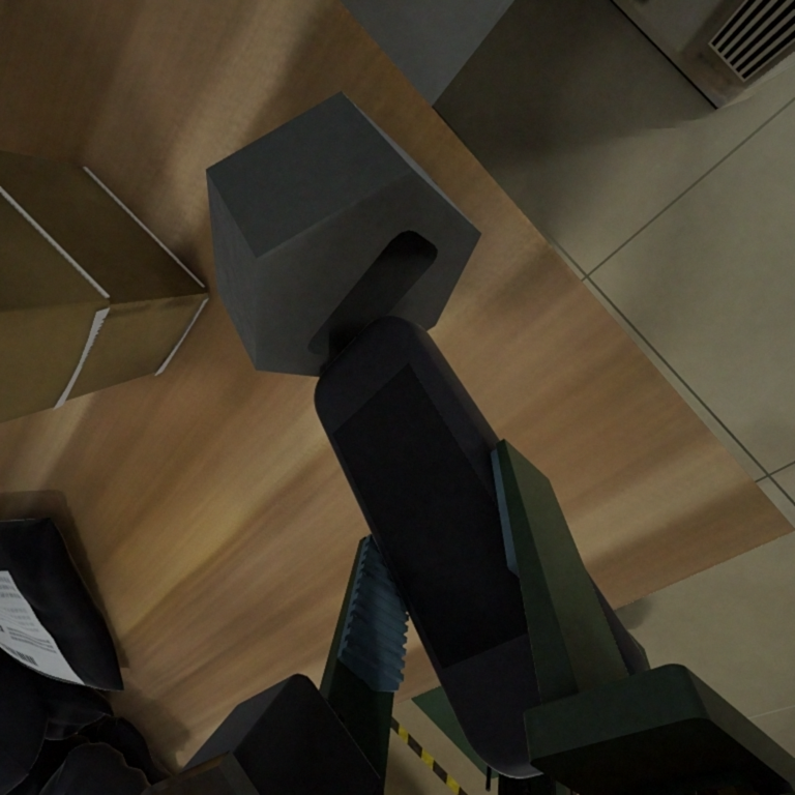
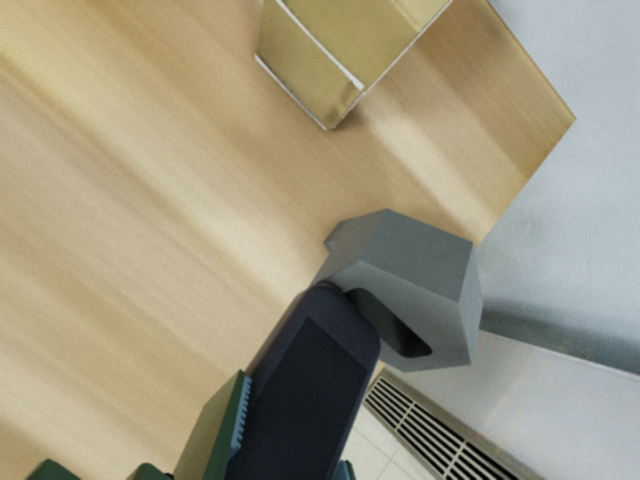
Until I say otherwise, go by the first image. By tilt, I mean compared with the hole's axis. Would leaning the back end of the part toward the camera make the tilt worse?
Yes

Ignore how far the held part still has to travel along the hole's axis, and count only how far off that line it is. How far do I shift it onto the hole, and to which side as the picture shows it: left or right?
16.7 mm to the right

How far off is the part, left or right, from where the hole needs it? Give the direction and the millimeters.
16.7 mm left

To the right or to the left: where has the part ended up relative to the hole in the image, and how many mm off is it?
To the left, 16.7 mm

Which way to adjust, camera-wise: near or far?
Near.

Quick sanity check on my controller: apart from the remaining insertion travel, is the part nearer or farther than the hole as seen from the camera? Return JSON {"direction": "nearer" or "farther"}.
{"direction": "farther"}

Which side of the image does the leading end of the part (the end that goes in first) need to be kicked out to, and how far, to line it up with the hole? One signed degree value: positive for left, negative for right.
3°
